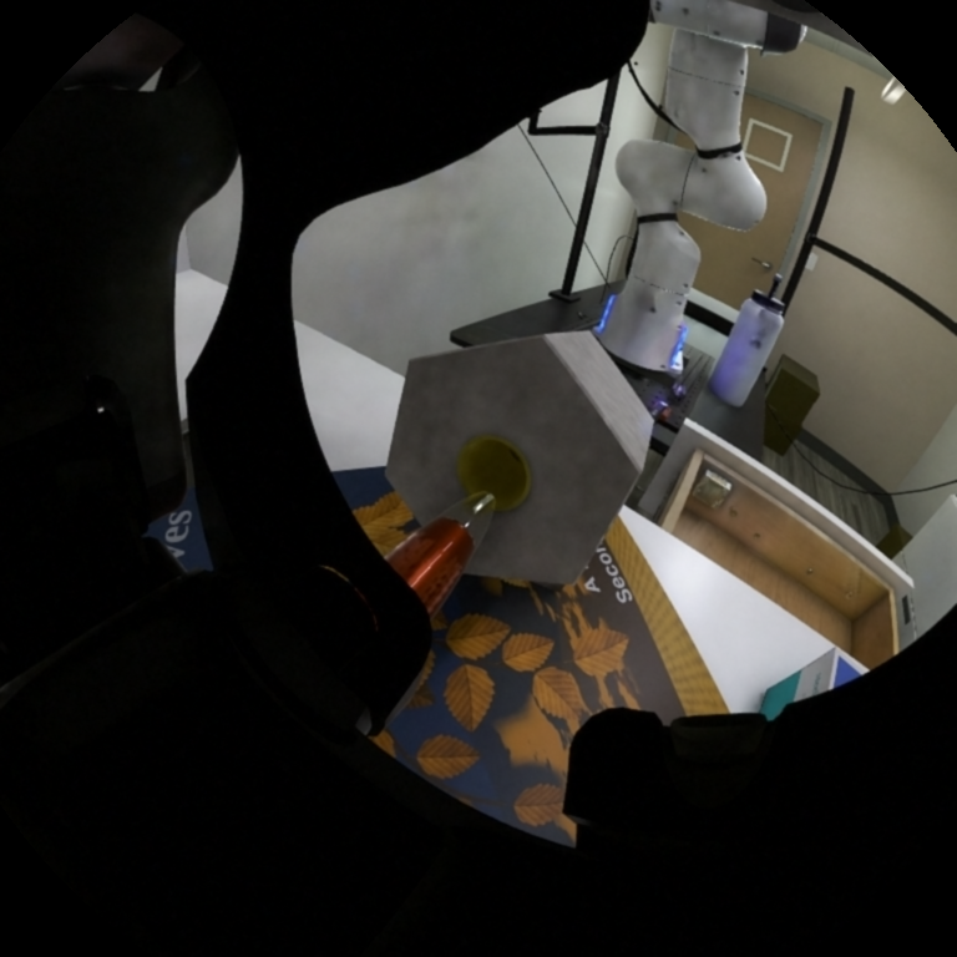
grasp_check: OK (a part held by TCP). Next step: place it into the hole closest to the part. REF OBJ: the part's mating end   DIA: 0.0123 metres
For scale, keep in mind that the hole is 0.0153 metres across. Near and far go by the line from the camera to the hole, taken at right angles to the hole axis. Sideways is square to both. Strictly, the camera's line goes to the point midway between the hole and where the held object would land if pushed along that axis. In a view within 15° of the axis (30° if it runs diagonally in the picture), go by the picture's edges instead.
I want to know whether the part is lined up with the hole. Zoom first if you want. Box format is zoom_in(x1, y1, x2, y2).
zoom_in(340, 400, 610, 670)
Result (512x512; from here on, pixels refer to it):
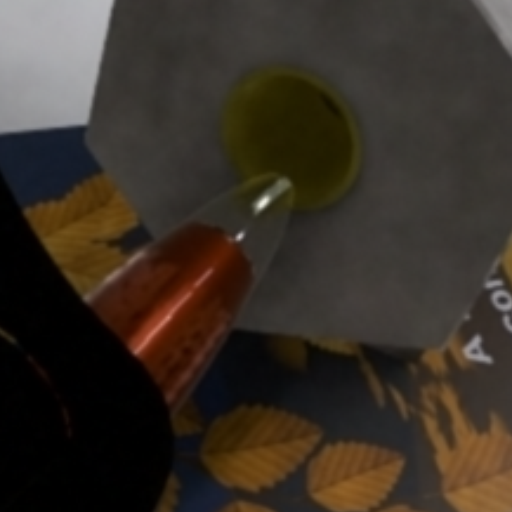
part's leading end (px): [280, 185]
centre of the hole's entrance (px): [288, 140]
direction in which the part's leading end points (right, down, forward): [0.47, -0.47, 0.74]
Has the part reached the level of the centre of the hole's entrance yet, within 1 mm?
yes
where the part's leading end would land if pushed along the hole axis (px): [282, 183]
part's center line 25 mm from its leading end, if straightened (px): [157, 296]
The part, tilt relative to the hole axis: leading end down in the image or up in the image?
up
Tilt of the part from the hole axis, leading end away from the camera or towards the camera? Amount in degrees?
towards, 7°
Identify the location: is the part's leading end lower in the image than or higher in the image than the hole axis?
lower
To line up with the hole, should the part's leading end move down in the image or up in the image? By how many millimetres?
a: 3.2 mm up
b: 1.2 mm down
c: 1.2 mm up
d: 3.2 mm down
a
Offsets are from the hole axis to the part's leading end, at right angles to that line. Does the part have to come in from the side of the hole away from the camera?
Yes
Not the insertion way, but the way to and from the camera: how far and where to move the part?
4.5 mm closer to the camera
